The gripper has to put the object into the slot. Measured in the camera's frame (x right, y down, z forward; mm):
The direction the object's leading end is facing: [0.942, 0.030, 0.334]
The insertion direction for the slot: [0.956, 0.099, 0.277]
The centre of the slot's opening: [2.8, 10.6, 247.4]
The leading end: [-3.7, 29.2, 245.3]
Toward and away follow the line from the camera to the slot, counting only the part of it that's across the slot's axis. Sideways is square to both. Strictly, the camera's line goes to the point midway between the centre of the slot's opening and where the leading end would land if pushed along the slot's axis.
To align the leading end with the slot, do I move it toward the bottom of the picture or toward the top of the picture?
Up
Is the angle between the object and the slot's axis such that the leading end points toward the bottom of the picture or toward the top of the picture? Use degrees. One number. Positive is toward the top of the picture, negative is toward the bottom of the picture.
4
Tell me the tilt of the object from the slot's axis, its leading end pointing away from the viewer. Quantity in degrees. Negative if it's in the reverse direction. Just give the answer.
3
